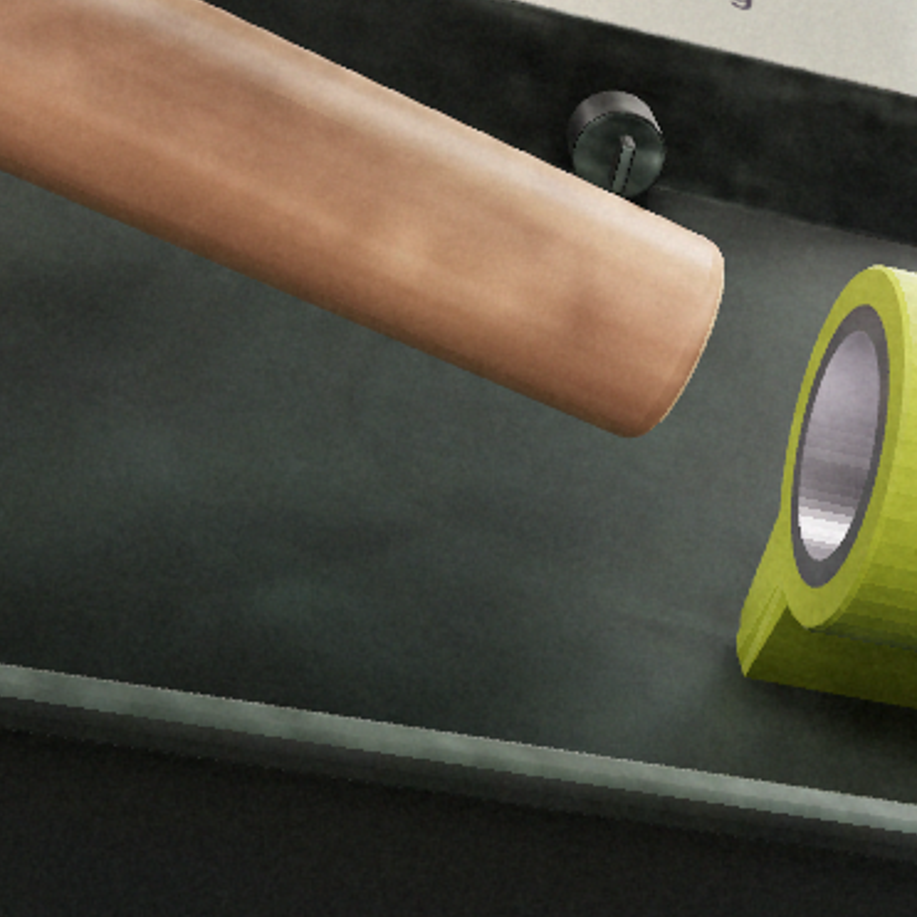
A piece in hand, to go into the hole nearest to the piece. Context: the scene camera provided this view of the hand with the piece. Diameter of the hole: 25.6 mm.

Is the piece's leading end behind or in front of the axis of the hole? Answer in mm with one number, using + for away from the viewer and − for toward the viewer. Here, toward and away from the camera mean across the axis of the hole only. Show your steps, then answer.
Leading end at (681, 345), hole at (837, 444)
Gap along the axis ≈ 18.7 mm
Pushed straight in, it lands at (838, 379)
Its miss has a component of 11.3 px away from the viewer
Scale that way ≈ 2.58 px/mm
Offset = 11.3 / 2.58 = 4.4 mm
Answer: 4.4
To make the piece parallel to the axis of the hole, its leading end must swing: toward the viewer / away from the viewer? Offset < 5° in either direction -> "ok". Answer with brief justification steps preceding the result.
If it were straight, the piece would be seen about 78° from end-on
It's seen about 76° from end-on
Its back end leans 78 - 76 = 2° toward the viewer, so its leading end points away from the viewer
Answer: ok
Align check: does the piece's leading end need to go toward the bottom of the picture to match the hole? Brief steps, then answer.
Leading end at (681, 345), hole at (837, 444)
Gap along the axis ≈ 18.7 mm
Pushed straight in, it lands at (838, 379)
Its miss has a component of 63.5 px toward the top of the picture
Scale that way ≈ 8.95 px/mm
Offset = 63.5 / 8.95 = 7.1 mm
Answer: Yes
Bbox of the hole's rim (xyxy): [799, 331, 878, 559]
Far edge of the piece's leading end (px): (656, 340)
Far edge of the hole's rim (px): (806, 435)
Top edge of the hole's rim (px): (859, 330)
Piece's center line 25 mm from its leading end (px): (479, 254)
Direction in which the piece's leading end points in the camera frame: [0.89, 0.42, 0.19]
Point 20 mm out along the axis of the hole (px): (664, 407)
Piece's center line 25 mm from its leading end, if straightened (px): (463, 298)
